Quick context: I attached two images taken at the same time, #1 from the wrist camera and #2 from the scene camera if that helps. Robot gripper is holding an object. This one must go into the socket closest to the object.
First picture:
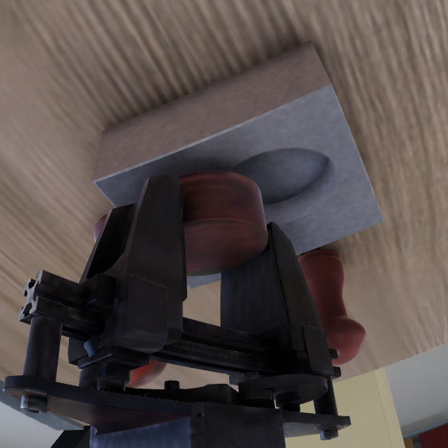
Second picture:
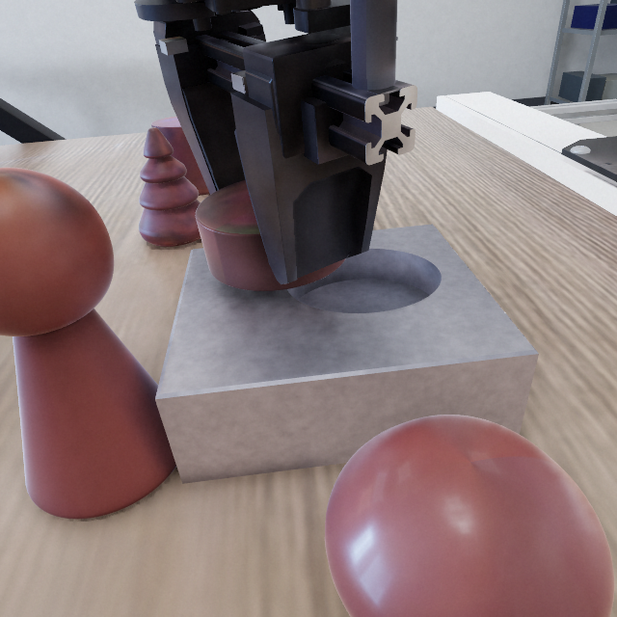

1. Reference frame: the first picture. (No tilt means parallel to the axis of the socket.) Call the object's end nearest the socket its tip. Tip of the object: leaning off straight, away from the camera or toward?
Toward
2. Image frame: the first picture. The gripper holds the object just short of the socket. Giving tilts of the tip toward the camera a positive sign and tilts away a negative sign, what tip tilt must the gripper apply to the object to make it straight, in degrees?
-7°
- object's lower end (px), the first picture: (199, 203)
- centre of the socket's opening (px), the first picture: (274, 190)
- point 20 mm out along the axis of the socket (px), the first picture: (283, 236)
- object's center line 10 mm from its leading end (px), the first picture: (200, 229)
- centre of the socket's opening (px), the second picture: (362, 277)
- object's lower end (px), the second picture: (278, 257)
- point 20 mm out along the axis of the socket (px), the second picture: (362, 210)
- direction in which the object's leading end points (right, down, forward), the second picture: [0.10, 0.76, 0.64]
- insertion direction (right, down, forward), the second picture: [0.07, 0.84, 0.54]
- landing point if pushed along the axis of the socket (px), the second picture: (280, 268)
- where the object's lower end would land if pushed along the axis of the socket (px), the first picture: (199, 195)
